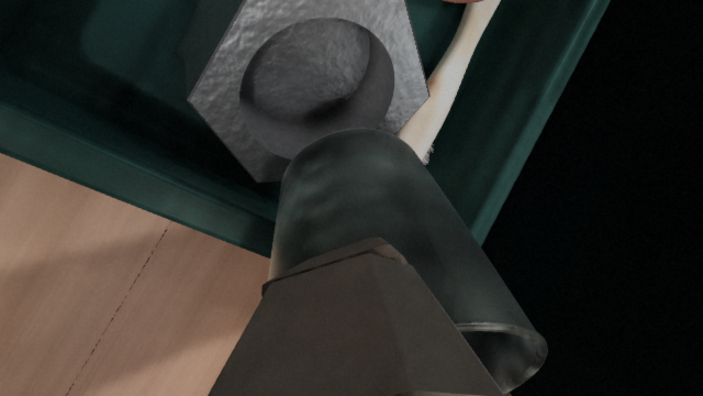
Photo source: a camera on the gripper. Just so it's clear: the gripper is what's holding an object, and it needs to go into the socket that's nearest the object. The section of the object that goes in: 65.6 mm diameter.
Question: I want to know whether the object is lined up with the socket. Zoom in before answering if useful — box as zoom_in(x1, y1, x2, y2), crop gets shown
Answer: zoom_in(160, 0, 470, 310)
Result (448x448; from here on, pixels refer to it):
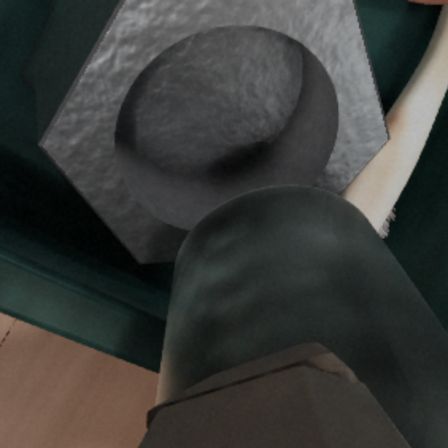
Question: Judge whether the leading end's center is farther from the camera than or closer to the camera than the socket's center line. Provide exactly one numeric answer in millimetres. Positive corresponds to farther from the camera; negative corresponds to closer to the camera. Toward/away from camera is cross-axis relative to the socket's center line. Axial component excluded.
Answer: 18.6
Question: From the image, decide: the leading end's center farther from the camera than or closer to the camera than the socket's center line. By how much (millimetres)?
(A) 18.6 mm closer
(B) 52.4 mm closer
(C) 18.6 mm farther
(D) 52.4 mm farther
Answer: C
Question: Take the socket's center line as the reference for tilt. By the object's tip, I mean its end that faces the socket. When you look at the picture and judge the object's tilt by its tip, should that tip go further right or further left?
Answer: The tip should go further left.
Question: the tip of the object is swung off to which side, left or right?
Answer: right
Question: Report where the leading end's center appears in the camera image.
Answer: [275, 262]
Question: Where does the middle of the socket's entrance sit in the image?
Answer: [231, 142]
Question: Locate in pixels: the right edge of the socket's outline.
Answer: [338, 95]
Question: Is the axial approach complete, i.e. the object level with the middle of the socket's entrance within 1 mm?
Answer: no
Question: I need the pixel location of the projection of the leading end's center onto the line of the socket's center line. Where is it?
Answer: [263, 212]
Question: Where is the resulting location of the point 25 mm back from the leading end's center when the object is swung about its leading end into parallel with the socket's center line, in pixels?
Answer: [304, 330]
